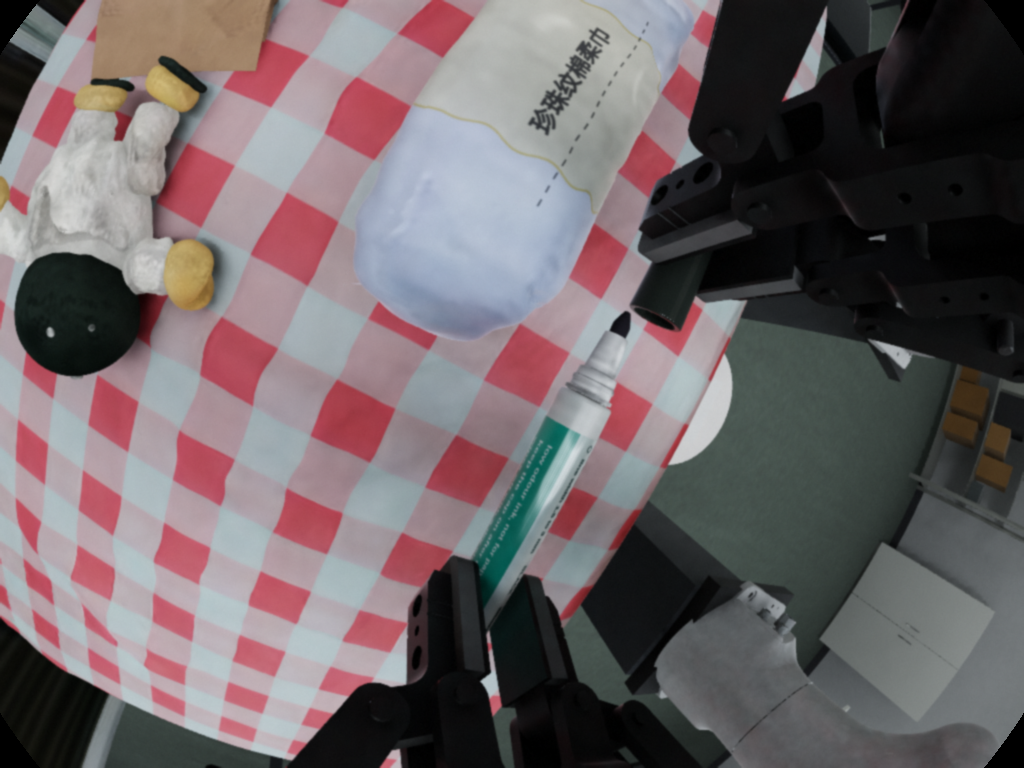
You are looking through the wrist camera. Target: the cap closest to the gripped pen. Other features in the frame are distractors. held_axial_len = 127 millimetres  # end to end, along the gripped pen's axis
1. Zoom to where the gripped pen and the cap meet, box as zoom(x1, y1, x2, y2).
zoom(550, 260, 700, 410)
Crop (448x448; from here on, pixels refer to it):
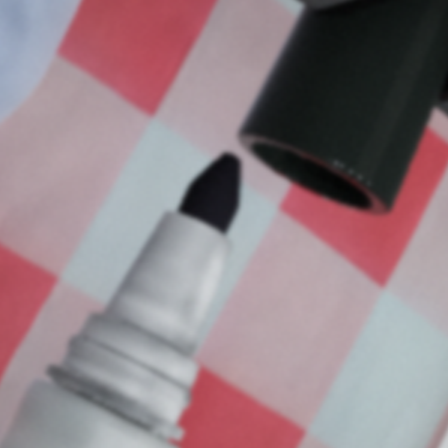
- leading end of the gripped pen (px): (232, 156)
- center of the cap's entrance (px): (312, 175)
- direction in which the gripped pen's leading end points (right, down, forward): [0.45, -0.89, -0.04]
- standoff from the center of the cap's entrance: 2.1 mm
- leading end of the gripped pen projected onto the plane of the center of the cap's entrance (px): (242, 136)
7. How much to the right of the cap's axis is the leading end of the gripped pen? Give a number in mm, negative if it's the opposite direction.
-7.5
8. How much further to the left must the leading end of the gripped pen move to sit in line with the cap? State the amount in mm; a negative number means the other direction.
-7.5
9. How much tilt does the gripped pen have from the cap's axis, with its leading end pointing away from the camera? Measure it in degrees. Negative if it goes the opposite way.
3
